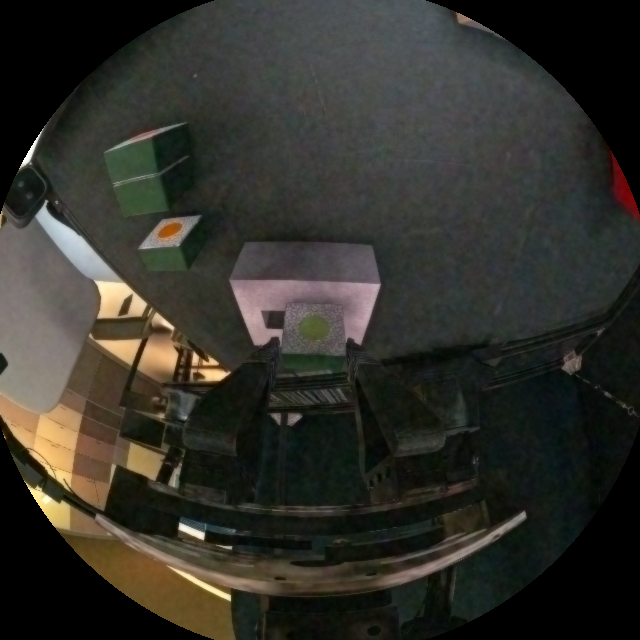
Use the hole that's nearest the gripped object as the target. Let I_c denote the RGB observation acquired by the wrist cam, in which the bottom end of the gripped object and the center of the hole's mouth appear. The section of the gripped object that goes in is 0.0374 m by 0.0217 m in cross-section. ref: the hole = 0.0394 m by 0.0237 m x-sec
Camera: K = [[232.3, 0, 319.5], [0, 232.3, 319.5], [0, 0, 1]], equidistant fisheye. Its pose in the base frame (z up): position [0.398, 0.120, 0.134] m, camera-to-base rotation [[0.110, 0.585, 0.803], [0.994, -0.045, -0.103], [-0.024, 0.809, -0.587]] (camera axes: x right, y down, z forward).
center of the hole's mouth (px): (289, 320)
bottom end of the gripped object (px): (313, 312)
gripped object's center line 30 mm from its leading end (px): (312, 351)
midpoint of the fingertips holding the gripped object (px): (313, 341)
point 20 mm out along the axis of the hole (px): (286, 344)
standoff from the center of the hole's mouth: 1 mm
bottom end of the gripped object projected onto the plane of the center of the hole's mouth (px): (314, 310)
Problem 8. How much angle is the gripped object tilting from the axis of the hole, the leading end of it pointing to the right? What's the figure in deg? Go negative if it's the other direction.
-1.0
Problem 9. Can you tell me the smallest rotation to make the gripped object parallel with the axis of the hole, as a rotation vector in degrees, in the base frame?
[1, 0, 0]
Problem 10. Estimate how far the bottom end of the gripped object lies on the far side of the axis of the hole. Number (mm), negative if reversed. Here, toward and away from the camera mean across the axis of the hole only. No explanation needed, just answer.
-15
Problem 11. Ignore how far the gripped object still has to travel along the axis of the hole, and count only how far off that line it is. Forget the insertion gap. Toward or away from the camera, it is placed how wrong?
Too much toward the camera
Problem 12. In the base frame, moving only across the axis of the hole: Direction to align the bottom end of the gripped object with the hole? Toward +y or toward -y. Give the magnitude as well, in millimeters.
-y, 20 mm
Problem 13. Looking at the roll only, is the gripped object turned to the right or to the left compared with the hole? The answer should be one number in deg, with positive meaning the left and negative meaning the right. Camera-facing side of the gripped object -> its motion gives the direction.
-1.3
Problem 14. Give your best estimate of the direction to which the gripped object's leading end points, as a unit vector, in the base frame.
[0.00, -0.02, -1.00]
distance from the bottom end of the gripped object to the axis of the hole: 22 mm
